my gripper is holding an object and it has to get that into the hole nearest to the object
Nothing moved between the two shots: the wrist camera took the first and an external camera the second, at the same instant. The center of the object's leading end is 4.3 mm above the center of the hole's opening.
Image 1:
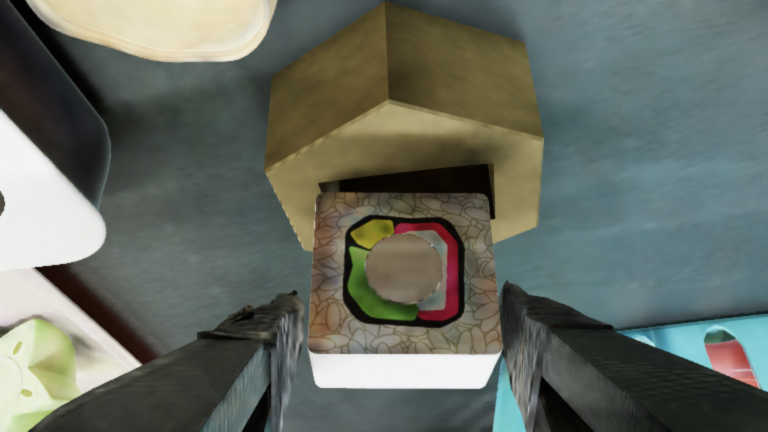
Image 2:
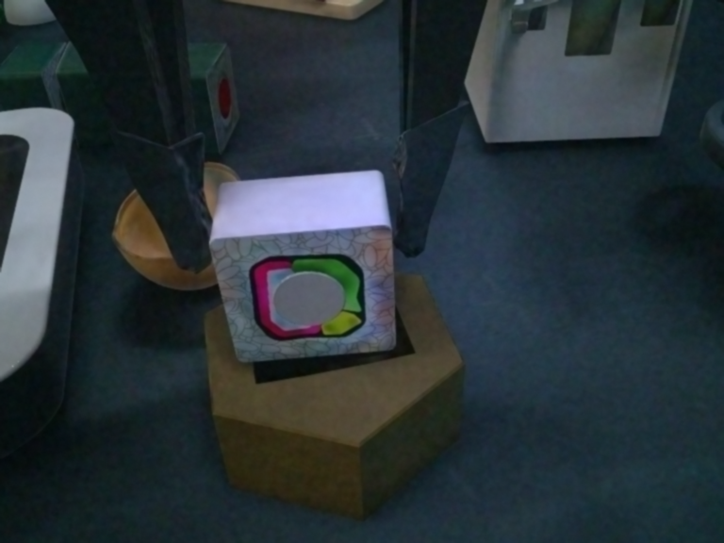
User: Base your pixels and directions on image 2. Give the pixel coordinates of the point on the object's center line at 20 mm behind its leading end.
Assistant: [308, 262]
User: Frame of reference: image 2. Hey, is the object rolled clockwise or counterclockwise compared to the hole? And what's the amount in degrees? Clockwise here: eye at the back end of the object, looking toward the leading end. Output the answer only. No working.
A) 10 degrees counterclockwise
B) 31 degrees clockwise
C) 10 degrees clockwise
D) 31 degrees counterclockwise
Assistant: C
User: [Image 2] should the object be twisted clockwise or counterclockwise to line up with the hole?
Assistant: counterclockwise
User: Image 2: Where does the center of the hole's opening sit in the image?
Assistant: [328, 336]
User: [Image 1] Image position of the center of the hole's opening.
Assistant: [410, 201]
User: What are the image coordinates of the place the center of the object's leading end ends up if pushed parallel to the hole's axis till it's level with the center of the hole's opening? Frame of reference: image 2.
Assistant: [317, 337]
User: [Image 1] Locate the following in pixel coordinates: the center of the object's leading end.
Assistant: [400, 217]
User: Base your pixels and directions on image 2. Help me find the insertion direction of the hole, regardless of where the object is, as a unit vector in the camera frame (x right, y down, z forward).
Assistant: [0.03, 0.78, 0.62]
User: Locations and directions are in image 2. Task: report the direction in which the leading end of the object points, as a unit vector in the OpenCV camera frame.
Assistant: [0.06, 0.76, 0.65]
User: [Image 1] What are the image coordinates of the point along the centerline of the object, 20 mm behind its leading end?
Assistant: [401, 298]
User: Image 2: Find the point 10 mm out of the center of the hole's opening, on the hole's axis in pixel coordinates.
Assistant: [325, 306]
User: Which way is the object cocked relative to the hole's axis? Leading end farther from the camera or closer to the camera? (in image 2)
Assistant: farther
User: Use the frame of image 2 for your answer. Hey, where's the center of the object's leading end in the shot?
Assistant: [316, 324]
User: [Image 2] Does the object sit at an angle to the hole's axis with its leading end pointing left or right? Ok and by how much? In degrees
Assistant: 1 degree right
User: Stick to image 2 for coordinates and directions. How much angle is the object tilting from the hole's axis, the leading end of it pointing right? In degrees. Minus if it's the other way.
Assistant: 1
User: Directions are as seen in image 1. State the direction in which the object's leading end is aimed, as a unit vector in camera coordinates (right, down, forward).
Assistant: [0.00, -0.86, 0.52]
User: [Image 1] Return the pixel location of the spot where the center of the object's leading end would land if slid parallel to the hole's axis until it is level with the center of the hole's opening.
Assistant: [399, 202]
